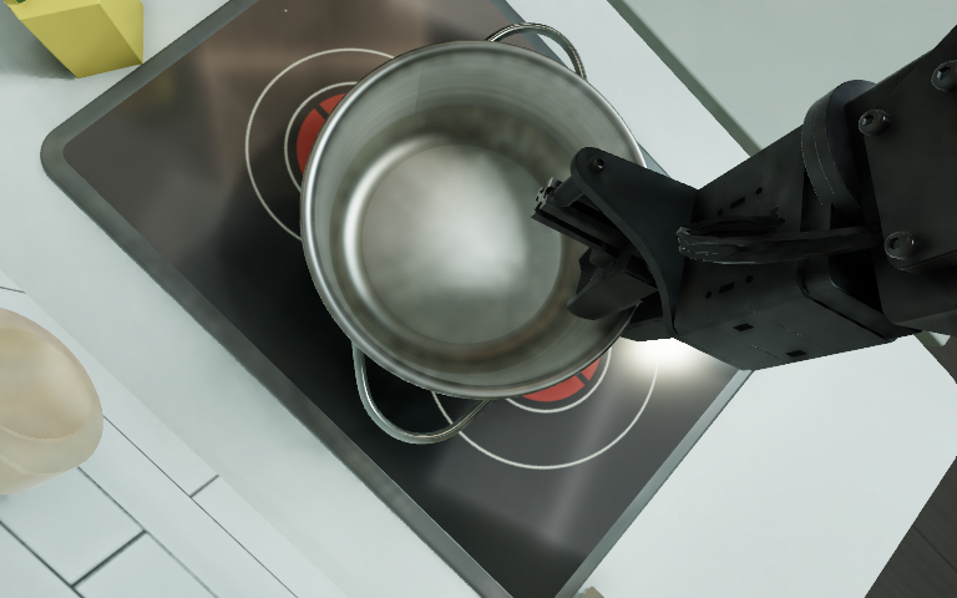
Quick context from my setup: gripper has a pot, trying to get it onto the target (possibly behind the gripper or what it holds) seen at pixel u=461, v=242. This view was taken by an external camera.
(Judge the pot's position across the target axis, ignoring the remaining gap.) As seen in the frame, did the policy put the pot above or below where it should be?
Below
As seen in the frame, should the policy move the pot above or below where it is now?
Above
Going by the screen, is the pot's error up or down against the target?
The error is down on the screen.
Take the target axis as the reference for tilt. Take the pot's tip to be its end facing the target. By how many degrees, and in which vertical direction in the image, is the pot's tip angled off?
1.8° up
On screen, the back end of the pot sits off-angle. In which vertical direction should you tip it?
Up
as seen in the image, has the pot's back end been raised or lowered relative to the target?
it's been lowered.
